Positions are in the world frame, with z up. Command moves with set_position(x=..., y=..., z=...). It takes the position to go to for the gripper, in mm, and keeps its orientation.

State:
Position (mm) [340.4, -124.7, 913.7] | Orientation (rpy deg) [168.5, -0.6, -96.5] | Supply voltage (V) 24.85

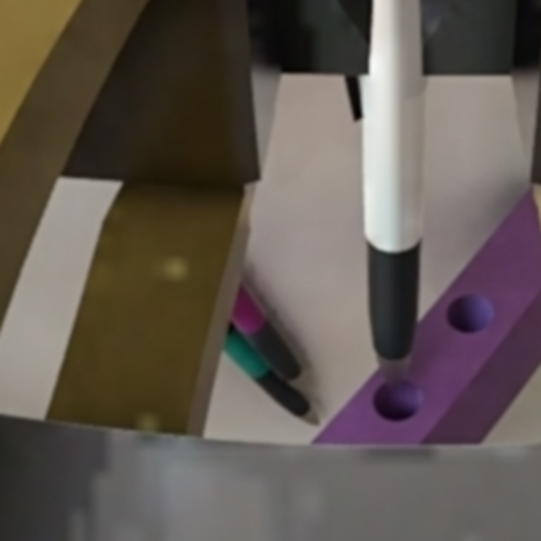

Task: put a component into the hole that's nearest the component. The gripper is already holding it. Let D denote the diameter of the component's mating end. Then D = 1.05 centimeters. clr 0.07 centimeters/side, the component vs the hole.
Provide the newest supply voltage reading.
24.85 V
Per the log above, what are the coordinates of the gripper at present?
[340.4, -124.7, 913.7]
